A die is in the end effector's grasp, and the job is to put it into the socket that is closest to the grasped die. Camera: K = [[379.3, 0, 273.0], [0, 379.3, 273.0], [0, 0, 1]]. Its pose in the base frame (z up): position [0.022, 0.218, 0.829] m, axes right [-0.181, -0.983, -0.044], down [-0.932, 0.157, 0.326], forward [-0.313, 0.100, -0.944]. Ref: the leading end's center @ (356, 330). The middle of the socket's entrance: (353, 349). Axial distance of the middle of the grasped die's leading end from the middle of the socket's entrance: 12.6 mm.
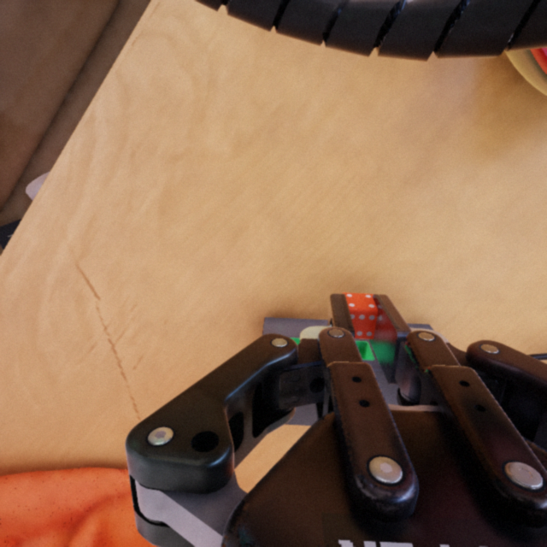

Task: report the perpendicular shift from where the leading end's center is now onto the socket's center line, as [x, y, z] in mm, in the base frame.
[-0.1, -0.5, -4.5]
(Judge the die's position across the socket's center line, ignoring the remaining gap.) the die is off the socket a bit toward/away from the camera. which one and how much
toward, 5 mm
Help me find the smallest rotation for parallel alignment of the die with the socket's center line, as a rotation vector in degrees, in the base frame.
[2, 7, 0]
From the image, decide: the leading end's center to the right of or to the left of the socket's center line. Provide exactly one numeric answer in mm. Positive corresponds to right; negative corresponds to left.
0
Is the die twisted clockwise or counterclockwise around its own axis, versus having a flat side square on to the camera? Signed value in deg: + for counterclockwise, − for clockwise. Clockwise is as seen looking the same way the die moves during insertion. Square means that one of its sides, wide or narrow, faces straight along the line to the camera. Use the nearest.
12
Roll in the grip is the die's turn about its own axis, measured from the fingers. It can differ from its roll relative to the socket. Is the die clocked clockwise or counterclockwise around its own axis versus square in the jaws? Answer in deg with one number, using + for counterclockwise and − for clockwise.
-1
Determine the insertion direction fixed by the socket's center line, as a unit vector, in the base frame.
[-0.98, 0.21, 0.00]
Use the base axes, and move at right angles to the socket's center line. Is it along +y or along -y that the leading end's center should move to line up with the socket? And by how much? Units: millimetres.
1 mm -y
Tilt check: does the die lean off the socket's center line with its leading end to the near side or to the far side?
Far side
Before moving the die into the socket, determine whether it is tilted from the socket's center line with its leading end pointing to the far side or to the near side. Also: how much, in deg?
7° to the far side
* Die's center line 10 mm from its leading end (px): (358, 311)
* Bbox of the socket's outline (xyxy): [334, 340, 373, 359]
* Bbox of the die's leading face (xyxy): [337, 319, 376, 341]
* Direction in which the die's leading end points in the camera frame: [-0.02, 0.90, 0.44]
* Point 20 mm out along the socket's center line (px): (357, 310)
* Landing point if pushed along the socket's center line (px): (353, 354)
